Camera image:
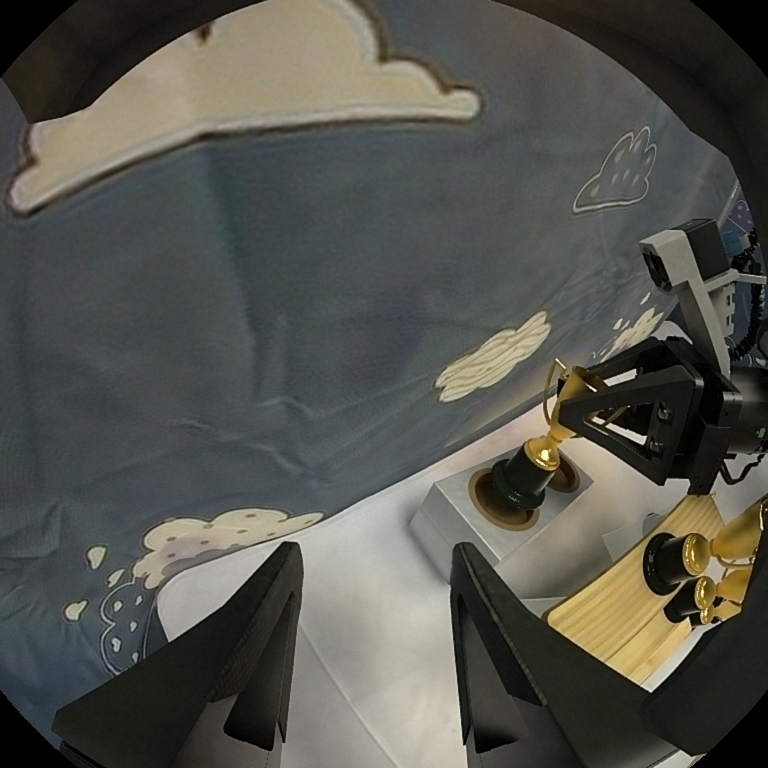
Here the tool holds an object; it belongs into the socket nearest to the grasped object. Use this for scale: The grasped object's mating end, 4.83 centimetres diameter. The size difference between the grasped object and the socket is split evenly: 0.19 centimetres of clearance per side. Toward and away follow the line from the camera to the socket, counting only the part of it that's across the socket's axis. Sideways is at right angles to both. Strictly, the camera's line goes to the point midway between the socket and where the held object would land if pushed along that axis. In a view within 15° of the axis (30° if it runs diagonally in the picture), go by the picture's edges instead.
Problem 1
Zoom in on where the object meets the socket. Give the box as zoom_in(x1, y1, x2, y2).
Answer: zoom_in(450, 330, 700, 580)
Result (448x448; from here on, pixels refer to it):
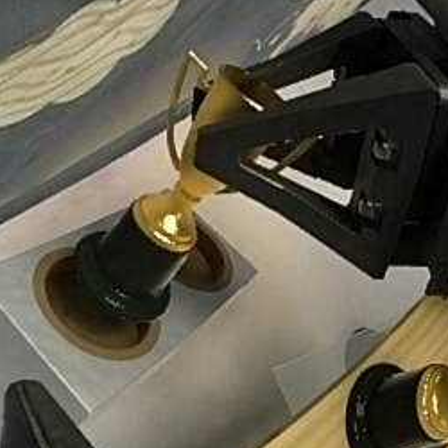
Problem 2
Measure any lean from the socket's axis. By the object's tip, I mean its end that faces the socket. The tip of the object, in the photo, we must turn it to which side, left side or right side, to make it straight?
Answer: right
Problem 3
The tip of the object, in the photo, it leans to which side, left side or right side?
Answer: left
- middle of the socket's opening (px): x=99, y=300
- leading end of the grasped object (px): x=122, y=275
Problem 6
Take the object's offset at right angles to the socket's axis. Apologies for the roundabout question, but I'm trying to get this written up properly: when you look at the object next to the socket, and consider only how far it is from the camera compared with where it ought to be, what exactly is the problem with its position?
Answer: It's too far from the camera
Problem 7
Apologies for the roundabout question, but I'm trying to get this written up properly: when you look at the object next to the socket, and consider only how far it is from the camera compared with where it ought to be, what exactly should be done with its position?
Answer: Move it closer to the camera
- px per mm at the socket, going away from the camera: 1.5
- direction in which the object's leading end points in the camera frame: [-0.29, 0.80, 0.53]
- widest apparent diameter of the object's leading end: 112 px
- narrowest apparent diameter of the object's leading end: 69 px
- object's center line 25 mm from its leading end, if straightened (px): x=153, y=233
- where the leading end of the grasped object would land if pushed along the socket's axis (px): x=105, y=298
